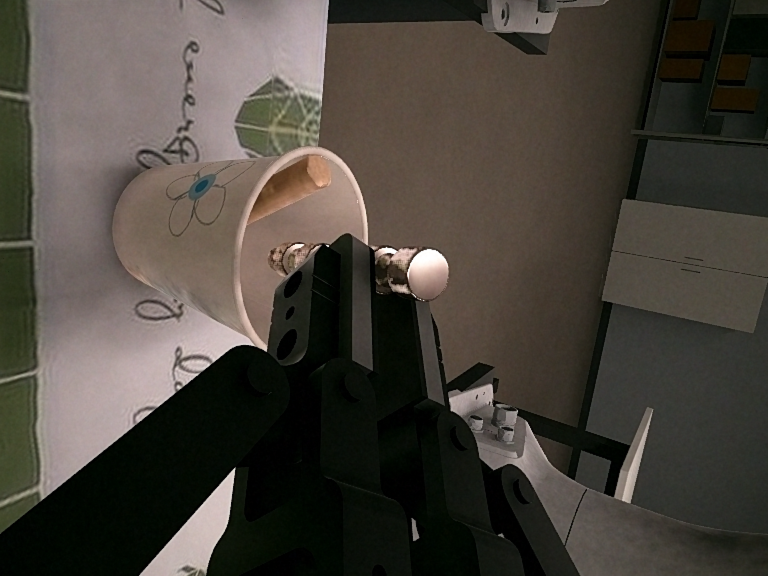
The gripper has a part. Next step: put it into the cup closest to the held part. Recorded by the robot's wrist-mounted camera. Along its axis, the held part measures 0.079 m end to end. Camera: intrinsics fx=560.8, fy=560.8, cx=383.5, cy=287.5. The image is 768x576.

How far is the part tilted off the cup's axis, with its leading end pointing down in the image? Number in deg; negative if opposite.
4
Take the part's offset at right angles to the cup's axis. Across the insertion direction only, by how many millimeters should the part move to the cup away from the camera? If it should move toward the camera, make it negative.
+19.2 mm
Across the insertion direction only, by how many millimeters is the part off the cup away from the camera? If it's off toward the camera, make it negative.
-19.2 mm
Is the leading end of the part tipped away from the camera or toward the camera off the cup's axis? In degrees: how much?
27 degrees away
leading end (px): (278, 259)
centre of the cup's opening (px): (310, 260)
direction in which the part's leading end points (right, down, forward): [-0.55, -0.08, 0.83]
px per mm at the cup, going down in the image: 2.8
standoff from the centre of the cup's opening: 0.21 cm
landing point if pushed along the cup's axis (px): (273, 257)
